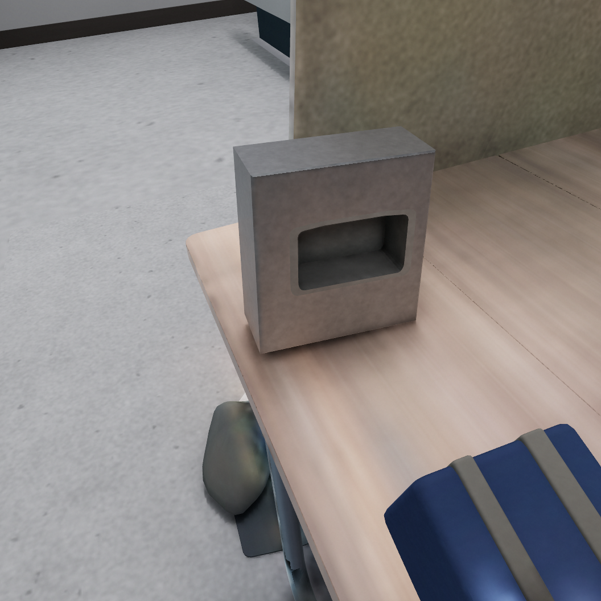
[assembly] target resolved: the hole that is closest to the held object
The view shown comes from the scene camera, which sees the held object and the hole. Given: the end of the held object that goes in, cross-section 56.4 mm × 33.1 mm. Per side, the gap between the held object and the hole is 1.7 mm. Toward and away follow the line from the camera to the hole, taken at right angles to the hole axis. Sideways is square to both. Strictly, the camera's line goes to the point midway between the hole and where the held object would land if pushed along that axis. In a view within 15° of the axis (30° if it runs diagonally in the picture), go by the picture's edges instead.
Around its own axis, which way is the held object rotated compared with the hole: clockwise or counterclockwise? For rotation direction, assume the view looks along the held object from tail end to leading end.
Clockwise
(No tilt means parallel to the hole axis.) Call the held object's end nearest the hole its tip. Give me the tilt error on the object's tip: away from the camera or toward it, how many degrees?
Toward the camera, 21°
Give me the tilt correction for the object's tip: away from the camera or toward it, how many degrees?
Away from the camera, 21°
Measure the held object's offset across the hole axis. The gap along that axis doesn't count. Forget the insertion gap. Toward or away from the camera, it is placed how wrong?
Too much toward the camera
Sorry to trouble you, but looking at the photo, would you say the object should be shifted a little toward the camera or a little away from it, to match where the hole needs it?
away
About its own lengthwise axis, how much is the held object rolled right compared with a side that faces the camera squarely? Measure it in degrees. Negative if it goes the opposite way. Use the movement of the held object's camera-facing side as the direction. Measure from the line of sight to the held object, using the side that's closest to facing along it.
33
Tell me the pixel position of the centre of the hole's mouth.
[353, 251]
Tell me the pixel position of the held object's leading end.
[474, 464]
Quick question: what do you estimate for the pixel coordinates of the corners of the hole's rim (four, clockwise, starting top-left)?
[297, 229], [409, 211], [403, 271], [298, 291]
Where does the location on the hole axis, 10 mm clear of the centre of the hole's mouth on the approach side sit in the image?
[361, 261]
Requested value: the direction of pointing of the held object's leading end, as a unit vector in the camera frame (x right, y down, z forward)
[-0.36, -0.74, 0.57]
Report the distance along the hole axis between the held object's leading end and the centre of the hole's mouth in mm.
138.7 mm
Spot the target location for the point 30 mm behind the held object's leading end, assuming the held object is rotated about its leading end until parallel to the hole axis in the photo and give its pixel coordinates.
[540, 558]
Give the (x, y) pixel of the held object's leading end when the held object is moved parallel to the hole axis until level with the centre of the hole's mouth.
[318, 241]
